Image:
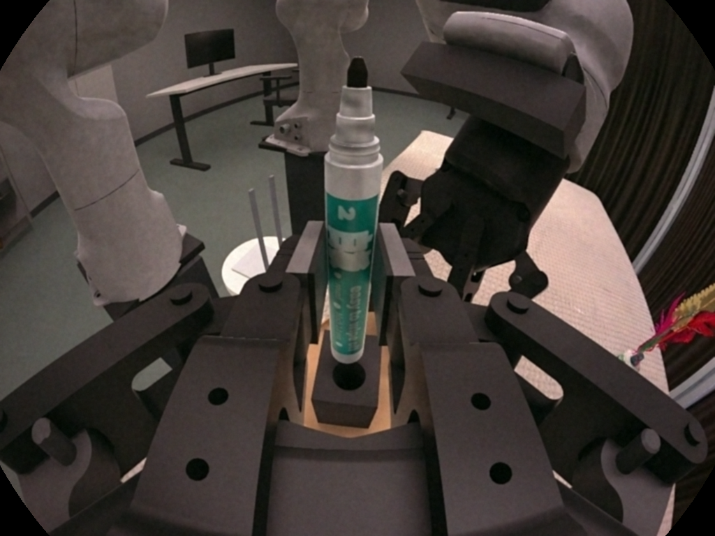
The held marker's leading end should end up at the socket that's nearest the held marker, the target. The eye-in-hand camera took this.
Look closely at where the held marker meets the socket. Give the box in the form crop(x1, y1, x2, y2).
crop(260, 250, 440, 430)
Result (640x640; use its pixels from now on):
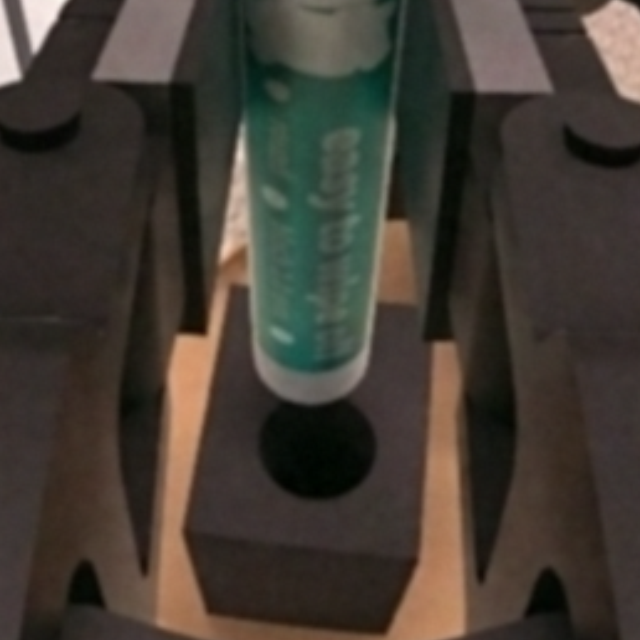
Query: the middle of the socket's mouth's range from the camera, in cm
15.6 cm
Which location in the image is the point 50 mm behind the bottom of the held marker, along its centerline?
(318, 129)
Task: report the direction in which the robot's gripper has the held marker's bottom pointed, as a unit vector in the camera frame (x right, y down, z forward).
[-0.04, 0.71, 0.70]
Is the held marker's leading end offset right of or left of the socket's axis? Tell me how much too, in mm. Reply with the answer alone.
Left, 1.8 mm
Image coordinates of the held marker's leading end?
(311, 354)
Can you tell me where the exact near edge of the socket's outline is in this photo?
(314, 500)
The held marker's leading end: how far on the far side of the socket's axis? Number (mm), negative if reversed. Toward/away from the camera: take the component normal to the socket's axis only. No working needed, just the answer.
+9.3
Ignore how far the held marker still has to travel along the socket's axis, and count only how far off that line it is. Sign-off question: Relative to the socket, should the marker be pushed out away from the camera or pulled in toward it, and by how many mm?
In toward the camera, 9.3 mm
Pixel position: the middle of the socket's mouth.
(317, 445)
